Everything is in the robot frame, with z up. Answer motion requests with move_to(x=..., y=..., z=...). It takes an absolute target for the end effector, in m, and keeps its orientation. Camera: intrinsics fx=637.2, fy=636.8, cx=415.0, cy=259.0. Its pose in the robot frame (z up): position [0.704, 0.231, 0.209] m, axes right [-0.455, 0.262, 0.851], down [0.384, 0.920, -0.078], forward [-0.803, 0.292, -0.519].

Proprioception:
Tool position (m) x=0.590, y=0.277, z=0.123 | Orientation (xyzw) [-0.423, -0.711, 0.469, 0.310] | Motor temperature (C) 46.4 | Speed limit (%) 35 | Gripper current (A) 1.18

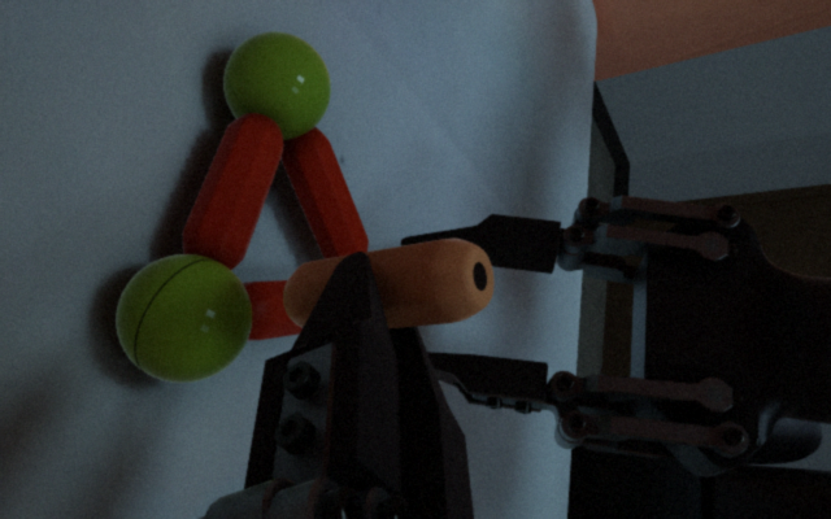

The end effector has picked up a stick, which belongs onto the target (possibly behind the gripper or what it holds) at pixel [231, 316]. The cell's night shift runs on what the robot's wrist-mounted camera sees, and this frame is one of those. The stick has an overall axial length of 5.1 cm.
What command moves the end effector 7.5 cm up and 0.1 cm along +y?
move_to(x=0.590, y=0.278, z=0.198)

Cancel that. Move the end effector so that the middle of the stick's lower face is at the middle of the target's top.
move_to(x=0.596, y=0.278, z=0.104)
